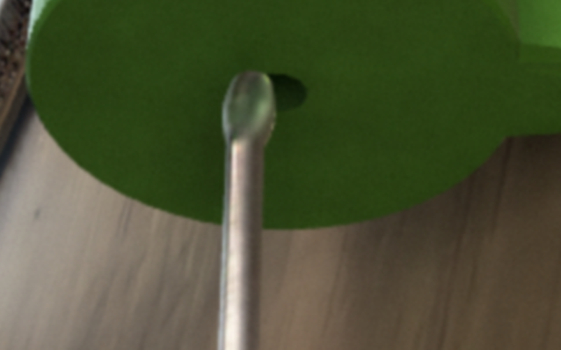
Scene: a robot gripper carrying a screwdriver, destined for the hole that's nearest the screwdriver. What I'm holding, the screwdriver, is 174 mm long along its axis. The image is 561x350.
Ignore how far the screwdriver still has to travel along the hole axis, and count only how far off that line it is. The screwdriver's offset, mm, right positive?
-2.0 mm
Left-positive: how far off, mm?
2.0 mm
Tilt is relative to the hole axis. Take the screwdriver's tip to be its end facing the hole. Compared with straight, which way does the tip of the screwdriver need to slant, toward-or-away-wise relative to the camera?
Toward the camera
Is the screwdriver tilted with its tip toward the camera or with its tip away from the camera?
It's tilted 3° with its tip away from the camera.
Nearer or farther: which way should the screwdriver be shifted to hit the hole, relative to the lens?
Farther
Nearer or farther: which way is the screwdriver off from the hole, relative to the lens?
Nearer
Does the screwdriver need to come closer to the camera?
No.
